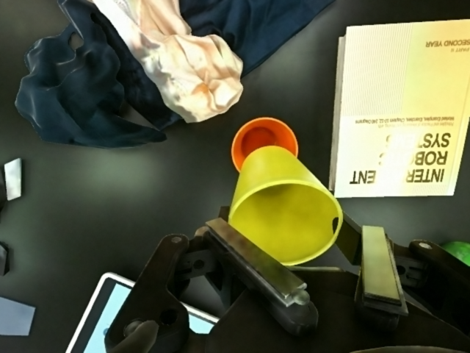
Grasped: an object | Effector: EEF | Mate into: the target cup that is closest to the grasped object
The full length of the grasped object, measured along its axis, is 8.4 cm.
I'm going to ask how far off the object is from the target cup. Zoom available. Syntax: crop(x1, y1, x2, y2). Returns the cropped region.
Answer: crop(170, 90, 350, 270)
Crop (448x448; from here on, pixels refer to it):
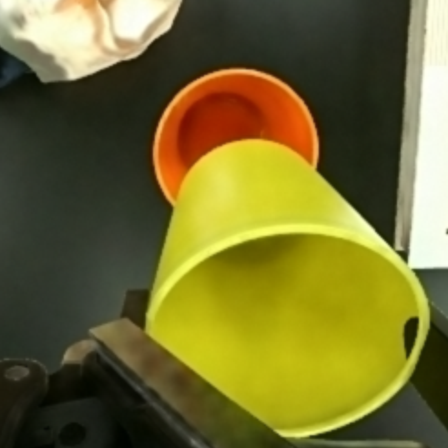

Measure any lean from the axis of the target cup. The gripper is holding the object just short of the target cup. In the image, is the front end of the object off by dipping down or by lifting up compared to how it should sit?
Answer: up

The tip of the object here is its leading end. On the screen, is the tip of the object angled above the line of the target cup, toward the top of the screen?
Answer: Yes

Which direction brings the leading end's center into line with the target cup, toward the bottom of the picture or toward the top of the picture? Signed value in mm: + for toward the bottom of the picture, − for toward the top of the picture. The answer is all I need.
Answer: -14

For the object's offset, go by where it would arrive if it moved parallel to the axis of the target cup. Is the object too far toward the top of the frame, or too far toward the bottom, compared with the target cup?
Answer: Too far toward the bottom
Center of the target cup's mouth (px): (235, 154)
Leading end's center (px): (246, 200)
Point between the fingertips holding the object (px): (266, 310)
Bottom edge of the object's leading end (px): (242, 253)
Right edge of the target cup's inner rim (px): (314, 154)
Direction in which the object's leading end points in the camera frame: [0.02, -0.50, 0.86]
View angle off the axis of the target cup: 9°
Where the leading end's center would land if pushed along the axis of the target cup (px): (236, 184)
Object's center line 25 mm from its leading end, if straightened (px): (254, 214)
